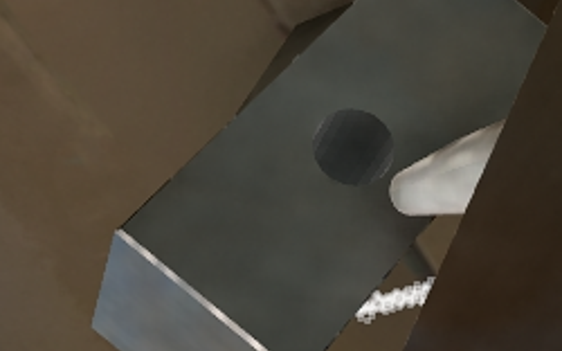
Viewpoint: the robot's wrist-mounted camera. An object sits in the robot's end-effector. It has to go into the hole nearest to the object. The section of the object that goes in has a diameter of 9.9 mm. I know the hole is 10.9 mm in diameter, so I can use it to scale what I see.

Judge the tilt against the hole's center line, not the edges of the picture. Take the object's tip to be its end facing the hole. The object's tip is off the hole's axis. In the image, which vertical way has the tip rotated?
Up
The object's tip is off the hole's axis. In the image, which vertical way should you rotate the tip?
Down
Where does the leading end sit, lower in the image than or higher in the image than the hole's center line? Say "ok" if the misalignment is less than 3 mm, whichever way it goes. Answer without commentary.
lower
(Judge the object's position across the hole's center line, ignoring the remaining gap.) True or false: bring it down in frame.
False
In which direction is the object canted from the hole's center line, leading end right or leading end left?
left
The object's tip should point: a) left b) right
b
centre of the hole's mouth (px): [353, 146]
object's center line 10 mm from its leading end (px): [448, 181]
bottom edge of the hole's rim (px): [349, 185]
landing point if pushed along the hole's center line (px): [405, 198]
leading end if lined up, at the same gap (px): [357, 140]
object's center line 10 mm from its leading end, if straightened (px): [431, 164]
